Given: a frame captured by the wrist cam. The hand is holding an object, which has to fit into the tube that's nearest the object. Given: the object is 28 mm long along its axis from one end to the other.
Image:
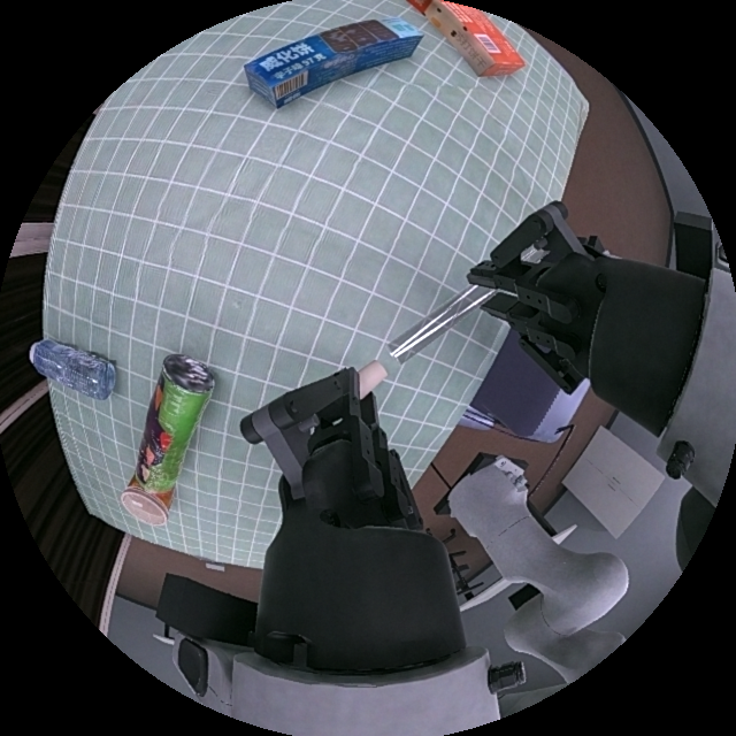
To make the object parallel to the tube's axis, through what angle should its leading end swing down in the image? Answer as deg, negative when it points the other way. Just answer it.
2
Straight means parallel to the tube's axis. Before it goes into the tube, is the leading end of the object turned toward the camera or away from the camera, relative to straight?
away
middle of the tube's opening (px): [392, 356]
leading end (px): [381, 367]
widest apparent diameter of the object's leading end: 20 px
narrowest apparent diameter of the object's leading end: 3 px
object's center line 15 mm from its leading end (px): [366, 379]
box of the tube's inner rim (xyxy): [385, 347, 399, 365]
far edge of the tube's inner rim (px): [391, 356]
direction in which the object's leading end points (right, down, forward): [0.78, -0.62, 0.10]
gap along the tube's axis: 12 mm
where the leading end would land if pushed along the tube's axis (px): [394, 358]
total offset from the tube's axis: 2 mm
